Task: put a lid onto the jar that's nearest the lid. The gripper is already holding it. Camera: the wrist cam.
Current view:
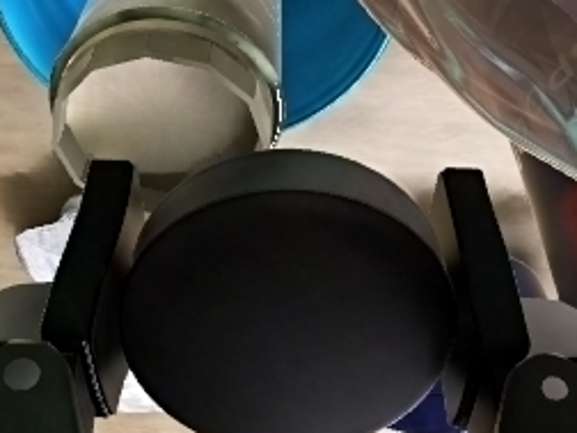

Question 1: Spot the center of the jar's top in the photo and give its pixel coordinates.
(158, 144)
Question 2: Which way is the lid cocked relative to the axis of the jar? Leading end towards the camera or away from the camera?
away
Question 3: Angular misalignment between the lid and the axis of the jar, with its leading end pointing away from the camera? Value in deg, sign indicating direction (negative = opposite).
18
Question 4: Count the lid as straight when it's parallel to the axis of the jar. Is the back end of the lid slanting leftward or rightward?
It slants leftward.
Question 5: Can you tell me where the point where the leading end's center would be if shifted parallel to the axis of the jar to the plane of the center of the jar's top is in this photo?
(286, 144)
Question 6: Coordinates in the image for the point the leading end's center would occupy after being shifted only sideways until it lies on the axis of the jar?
(130, 290)
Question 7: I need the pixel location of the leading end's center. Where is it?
(287, 292)
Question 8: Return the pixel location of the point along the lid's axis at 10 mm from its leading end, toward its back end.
(287, 331)
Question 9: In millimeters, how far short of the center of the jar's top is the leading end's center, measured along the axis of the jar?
35.5 mm
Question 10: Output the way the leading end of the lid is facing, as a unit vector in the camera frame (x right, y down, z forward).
[0.01, -0.43, 0.91]
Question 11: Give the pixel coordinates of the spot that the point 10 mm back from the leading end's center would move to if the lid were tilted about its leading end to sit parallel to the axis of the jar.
(287, 345)
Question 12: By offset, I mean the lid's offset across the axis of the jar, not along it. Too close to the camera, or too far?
Too close.
